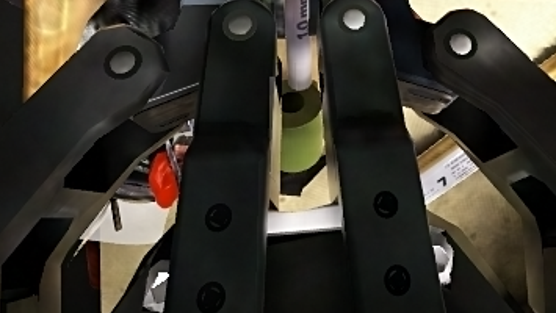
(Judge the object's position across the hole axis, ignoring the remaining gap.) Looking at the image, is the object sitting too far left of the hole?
No
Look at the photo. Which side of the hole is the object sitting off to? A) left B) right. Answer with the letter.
B
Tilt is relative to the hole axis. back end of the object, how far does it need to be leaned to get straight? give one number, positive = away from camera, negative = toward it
+2.3°
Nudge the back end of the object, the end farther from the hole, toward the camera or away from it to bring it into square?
Away from it
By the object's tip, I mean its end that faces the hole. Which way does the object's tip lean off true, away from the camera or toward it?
Away
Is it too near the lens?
Yes
